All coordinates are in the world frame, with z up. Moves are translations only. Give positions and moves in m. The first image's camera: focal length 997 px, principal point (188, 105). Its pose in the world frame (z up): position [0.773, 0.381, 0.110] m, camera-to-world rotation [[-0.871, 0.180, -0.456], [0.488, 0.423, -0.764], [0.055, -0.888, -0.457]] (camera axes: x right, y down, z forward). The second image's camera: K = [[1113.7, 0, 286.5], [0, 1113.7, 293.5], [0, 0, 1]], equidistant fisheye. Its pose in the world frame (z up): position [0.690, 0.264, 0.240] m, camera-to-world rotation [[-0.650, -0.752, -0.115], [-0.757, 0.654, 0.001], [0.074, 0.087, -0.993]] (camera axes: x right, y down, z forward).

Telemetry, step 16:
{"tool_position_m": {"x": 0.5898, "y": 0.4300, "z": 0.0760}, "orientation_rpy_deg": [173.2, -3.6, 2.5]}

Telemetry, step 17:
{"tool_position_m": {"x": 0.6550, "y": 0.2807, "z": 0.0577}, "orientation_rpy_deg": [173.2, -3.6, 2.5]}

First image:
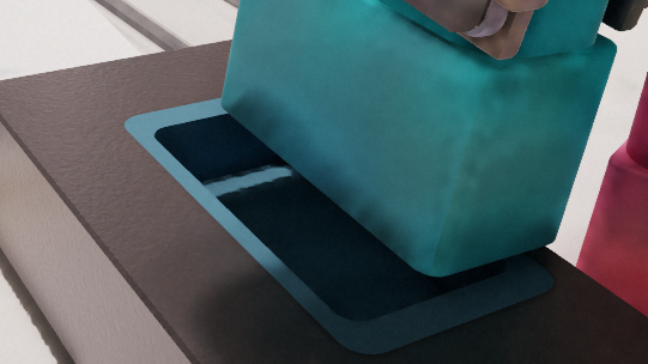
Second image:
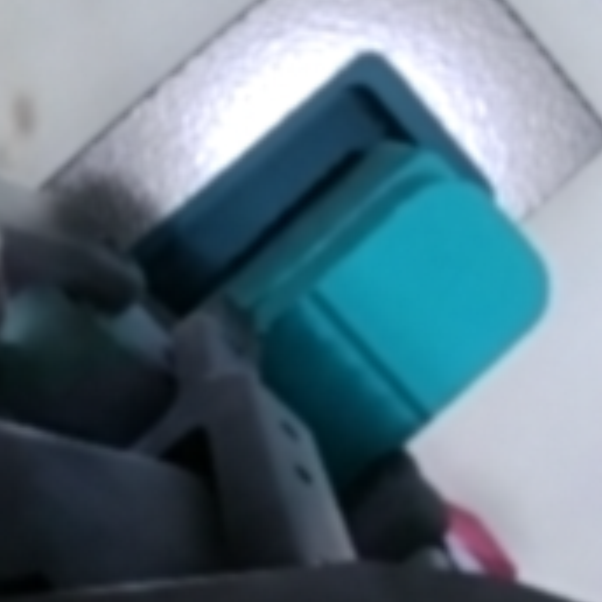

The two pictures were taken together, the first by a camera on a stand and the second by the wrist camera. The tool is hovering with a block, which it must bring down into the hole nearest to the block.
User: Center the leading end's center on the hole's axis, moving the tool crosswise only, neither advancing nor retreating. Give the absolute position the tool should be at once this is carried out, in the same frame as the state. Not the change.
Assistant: {"x": 0.6668, "y": 0.2788, "z": 0.0577}

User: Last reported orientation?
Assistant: [173.2, -3.6, 2.5]
